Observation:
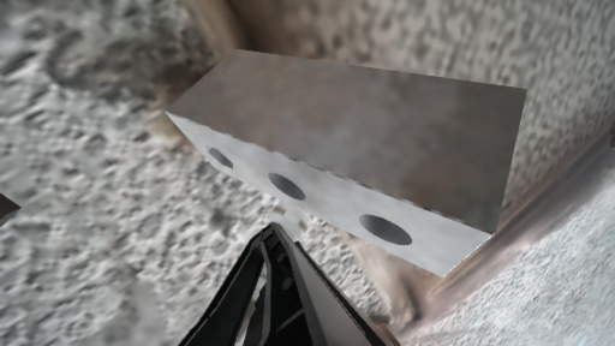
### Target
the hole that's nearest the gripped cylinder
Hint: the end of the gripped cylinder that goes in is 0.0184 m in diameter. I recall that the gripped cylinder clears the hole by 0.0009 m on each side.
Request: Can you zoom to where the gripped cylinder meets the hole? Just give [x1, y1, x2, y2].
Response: [230, 120, 360, 250]
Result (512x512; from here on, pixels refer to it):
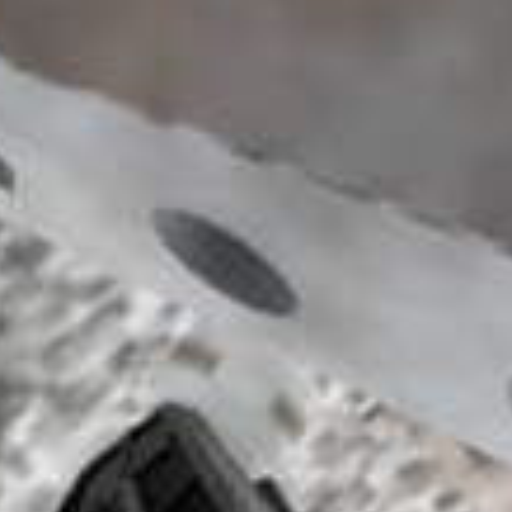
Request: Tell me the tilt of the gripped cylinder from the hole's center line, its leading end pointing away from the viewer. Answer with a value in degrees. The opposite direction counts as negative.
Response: -1
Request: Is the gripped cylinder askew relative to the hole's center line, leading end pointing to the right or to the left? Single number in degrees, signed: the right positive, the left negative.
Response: -1
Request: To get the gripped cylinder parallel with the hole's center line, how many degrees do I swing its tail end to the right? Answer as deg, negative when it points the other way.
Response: -1
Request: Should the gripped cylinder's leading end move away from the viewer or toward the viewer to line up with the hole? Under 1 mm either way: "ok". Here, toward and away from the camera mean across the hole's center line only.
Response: toward
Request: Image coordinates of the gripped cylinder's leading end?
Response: (260, 352)
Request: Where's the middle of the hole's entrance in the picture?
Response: (223, 264)
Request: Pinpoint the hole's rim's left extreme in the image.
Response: (151, 215)
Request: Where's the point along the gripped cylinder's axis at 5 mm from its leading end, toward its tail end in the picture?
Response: (237, 389)
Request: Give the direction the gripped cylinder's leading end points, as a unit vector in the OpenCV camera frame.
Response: [0.50, -0.77, 0.39]
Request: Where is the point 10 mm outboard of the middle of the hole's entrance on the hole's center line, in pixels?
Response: (174, 334)
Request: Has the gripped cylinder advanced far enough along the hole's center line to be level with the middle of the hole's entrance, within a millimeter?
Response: no
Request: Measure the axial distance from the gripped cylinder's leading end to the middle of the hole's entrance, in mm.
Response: 5.6 mm
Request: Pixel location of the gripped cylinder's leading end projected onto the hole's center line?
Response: (196, 303)
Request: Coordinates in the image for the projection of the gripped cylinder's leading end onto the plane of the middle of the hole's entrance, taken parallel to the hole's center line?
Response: (285, 313)
